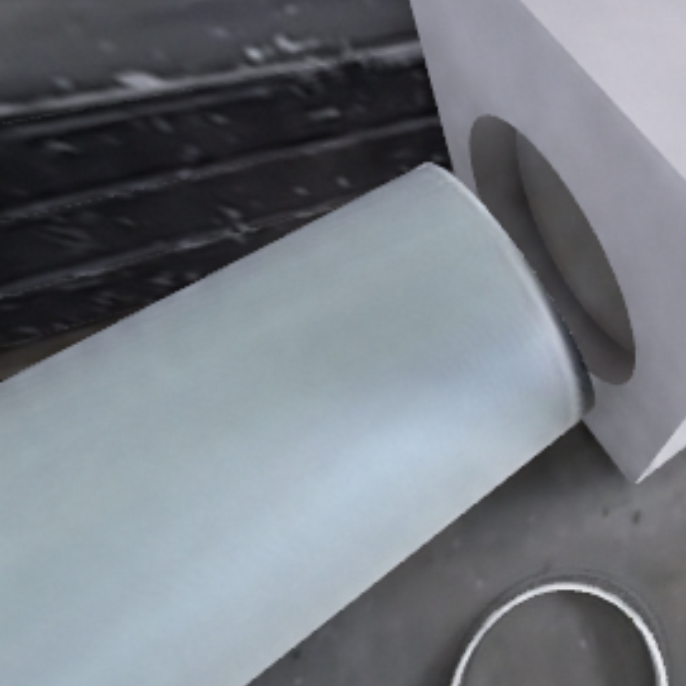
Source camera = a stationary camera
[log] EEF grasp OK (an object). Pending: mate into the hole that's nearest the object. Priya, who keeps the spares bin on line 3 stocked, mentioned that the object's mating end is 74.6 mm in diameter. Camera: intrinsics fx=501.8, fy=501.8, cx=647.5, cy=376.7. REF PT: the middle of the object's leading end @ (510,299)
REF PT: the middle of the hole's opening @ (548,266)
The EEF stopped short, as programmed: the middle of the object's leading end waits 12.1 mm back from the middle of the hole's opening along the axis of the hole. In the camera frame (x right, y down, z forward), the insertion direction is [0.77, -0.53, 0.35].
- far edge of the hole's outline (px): (518,283)
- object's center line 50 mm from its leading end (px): (334,413)
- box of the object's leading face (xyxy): [422, 162, 599, 408]
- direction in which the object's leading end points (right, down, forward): [0.74, -0.59, 0.32]
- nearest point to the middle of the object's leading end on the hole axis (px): (508,287)
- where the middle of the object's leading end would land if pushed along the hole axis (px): (548,278)
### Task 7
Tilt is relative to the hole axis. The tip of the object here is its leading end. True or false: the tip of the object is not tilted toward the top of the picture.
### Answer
False
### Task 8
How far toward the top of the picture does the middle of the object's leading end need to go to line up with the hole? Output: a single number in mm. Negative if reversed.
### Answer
2.8
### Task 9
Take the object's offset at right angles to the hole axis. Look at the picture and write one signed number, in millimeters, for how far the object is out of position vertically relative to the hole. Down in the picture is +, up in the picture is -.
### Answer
+2.8 mm
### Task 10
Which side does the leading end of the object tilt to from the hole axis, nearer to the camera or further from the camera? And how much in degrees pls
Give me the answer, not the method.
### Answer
0°
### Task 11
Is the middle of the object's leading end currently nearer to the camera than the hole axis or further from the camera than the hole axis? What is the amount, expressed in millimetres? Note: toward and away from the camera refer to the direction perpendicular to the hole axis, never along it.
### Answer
Unclear from this view: probably between 3.0 mm nearer and 7.0 mm further. A closer look or another angle would help.
